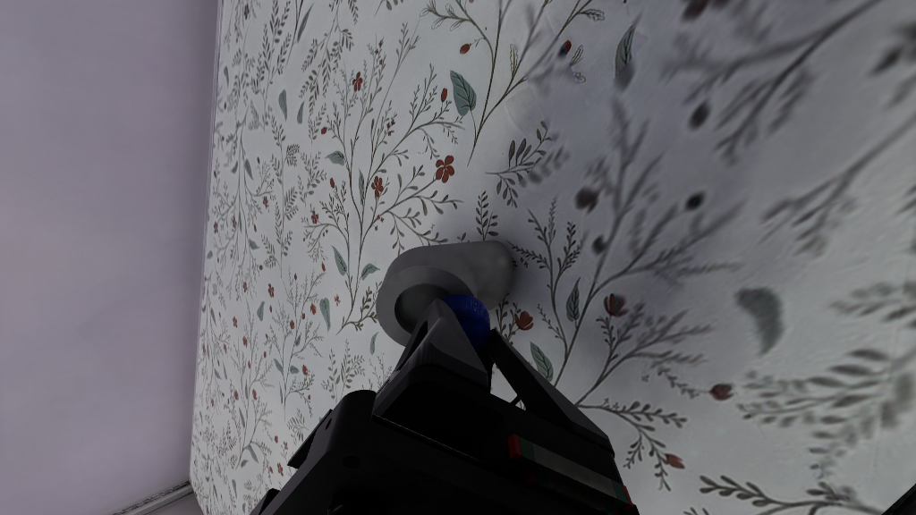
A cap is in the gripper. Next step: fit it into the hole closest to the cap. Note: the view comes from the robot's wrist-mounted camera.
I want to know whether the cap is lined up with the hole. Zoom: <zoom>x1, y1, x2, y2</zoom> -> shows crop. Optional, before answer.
<zoom>350, 210, 540, 400</zoom>
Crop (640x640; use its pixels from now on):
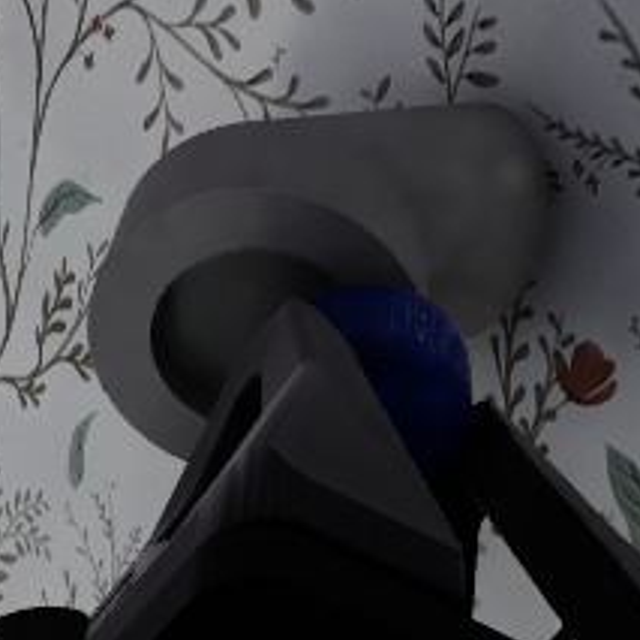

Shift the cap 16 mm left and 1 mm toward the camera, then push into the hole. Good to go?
Not yet. Swing the cap's rear end 4° toward the camera, pivoting on its leading end. Then make that move, and guide it straight in.

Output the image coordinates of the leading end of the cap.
(367, 367)

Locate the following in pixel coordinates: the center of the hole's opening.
(258, 343)

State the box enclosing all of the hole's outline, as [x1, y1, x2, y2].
[150, 248, 366, 431]

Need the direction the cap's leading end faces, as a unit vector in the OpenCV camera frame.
[0.00, -0.48, 0.87]

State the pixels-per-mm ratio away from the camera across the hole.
5.7

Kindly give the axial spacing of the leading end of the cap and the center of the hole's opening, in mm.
2 mm

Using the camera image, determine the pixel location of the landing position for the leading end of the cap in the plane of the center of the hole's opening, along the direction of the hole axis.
(367, 360)
